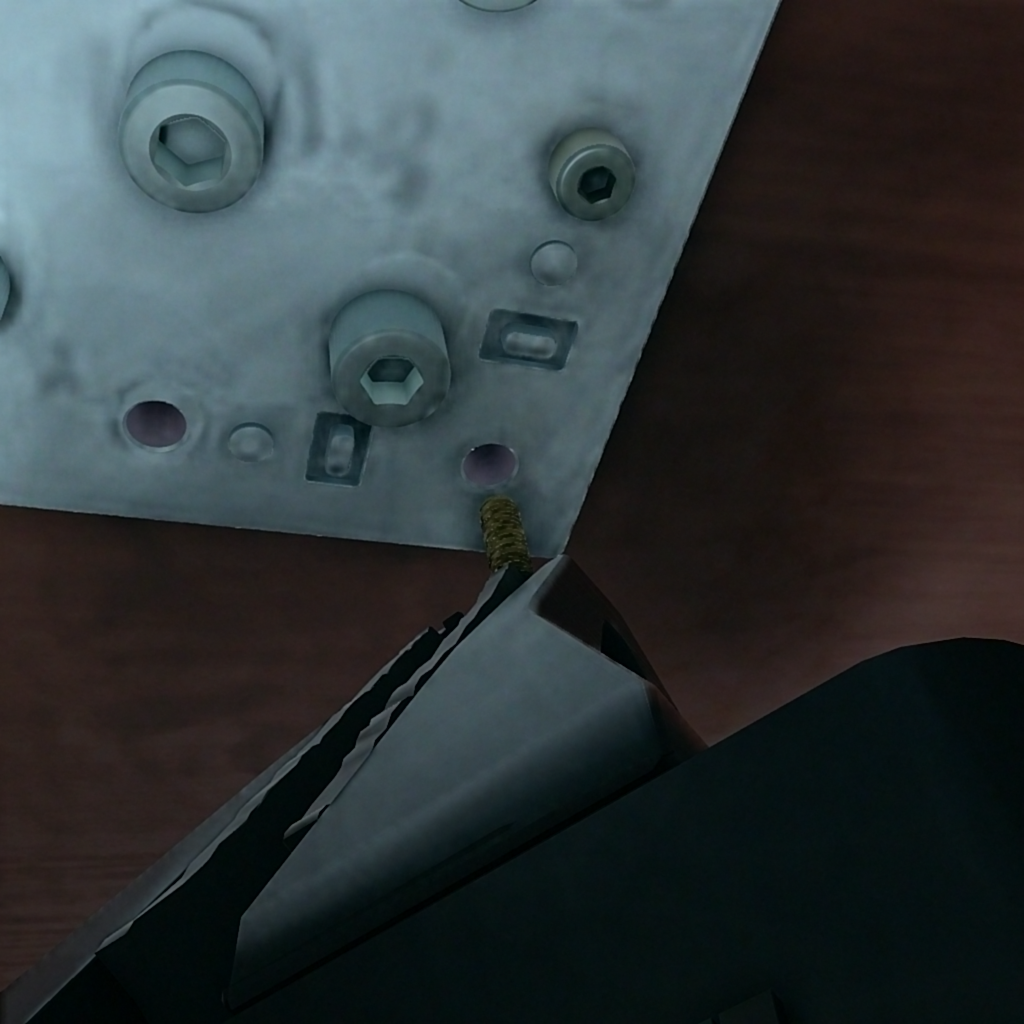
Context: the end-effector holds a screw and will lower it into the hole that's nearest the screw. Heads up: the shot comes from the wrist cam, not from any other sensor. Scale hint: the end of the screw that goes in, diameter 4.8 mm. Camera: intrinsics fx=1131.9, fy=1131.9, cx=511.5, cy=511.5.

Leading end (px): [497, 505]
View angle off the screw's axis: 40.2°
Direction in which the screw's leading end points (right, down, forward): [-0.15, -0.63, 0.76]
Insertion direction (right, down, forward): [-0.16, -0.65, 0.75]
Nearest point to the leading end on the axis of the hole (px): [493, 481]
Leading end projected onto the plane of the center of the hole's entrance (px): [494, 490]
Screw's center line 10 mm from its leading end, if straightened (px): [510, 561]
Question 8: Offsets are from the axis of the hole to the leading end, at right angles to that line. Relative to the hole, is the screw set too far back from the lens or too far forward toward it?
Too far back from the lens, 4.0 mm.
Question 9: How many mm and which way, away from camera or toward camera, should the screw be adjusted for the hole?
4.0 mm toward the camera.
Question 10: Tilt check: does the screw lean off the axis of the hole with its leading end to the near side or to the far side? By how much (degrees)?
Far side, 0.9°
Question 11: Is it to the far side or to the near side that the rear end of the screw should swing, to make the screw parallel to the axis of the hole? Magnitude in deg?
Far side, 0.9°
